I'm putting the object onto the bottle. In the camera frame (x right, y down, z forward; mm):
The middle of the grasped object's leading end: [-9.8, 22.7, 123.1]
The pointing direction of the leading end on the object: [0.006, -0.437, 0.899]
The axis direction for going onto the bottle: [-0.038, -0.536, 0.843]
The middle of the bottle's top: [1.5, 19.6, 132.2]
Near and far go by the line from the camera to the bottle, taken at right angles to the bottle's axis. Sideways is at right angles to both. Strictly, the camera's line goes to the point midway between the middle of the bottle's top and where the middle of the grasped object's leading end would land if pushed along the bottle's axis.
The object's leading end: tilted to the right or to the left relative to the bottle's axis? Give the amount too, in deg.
Right, 3 degrees
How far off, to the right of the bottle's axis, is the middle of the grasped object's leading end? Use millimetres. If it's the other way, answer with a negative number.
-12
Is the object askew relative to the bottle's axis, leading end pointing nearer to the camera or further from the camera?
Further
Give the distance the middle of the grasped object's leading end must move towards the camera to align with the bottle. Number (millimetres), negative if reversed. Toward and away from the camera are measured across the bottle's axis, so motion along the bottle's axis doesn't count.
-2
